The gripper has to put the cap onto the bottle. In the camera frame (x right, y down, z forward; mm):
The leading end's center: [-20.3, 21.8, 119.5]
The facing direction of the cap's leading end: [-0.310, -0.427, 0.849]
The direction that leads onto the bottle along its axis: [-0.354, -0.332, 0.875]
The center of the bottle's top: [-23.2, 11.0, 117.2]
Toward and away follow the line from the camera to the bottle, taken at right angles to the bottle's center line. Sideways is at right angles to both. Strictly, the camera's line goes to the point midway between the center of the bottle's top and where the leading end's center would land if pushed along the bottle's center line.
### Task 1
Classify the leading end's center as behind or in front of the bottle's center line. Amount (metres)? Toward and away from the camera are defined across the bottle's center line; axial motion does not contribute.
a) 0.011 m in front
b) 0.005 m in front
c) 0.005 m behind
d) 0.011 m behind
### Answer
d
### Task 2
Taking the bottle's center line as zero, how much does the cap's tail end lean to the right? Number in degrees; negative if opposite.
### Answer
-4
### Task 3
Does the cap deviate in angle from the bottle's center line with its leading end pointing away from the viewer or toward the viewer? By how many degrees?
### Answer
toward, 5°
